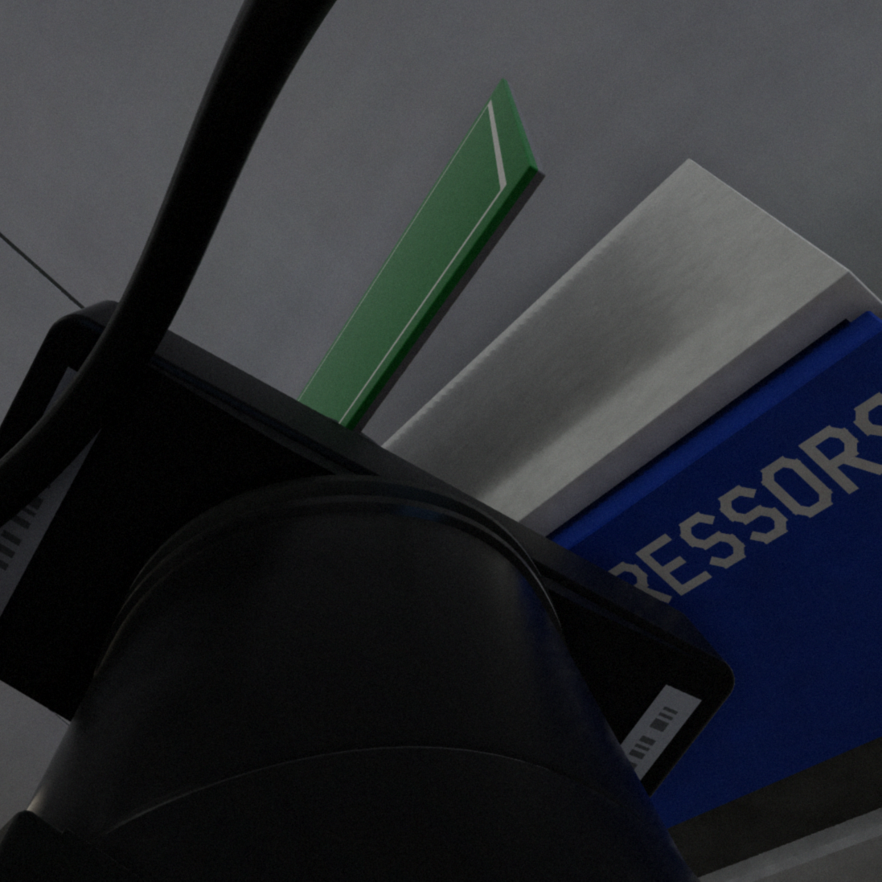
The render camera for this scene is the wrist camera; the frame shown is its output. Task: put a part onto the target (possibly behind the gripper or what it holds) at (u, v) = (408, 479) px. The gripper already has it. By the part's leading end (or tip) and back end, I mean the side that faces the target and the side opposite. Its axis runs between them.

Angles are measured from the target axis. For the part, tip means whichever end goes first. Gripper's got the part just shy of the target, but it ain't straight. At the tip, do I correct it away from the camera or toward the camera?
Toward
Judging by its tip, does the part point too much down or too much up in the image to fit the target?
up
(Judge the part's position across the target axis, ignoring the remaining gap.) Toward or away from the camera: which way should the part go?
Toward the camera
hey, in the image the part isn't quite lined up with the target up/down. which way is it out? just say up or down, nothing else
down
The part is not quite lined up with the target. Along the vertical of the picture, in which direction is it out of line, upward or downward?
Downward
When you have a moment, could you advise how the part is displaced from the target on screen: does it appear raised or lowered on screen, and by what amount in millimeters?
Lowered, 3.2 mm
